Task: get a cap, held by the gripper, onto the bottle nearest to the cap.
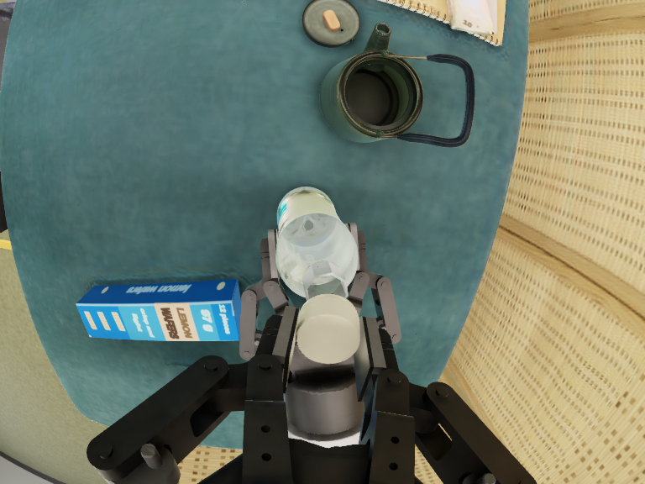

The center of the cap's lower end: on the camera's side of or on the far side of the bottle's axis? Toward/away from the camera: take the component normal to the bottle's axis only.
Far side
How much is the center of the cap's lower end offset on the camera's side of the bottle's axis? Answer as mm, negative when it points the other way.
-3.5
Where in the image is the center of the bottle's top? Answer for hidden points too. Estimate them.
(326, 292)
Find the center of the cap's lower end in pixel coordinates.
(328, 318)
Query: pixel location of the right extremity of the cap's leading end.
(357, 313)
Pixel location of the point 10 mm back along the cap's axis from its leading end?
(327, 330)
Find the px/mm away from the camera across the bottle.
1.5
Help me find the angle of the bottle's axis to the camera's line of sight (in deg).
32
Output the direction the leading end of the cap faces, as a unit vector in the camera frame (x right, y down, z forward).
[0.04, -0.35, 0.94]
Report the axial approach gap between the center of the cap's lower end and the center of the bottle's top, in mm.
18.9
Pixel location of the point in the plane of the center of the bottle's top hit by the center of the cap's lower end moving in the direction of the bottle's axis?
(323, 299)
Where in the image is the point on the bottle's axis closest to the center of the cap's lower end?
(331, 311)
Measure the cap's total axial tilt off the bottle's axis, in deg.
10
